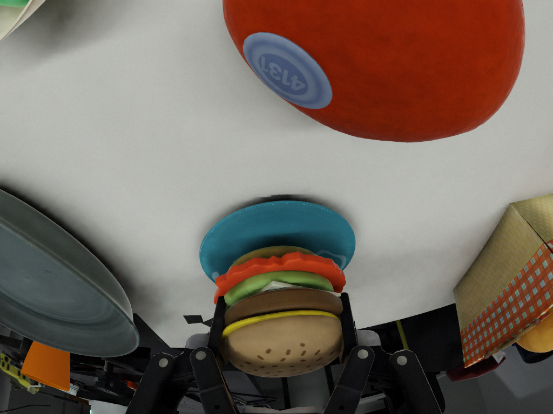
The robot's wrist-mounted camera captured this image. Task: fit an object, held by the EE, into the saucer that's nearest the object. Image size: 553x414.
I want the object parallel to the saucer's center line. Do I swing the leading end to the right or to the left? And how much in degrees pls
0°
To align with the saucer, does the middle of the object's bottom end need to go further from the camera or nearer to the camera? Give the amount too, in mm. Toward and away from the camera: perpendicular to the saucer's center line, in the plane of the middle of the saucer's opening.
nearer, 7.7 mm
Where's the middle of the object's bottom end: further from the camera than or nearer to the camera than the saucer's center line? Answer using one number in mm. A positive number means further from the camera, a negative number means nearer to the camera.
7.7
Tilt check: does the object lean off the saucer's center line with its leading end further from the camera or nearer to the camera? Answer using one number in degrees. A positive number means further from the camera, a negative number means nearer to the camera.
-1
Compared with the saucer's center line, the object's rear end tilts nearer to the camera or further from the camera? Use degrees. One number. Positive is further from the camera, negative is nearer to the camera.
1
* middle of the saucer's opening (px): (280, 260)
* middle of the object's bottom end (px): (275, 272)
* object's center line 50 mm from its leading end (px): (284, 346)
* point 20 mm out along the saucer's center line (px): (284, 287)
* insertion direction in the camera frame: [-0.11, -0.68, 0.73]
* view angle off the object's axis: 58°
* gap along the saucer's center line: 3.2 mm
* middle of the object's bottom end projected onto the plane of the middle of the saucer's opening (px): (274, 268)
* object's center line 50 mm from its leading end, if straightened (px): (285, 346)
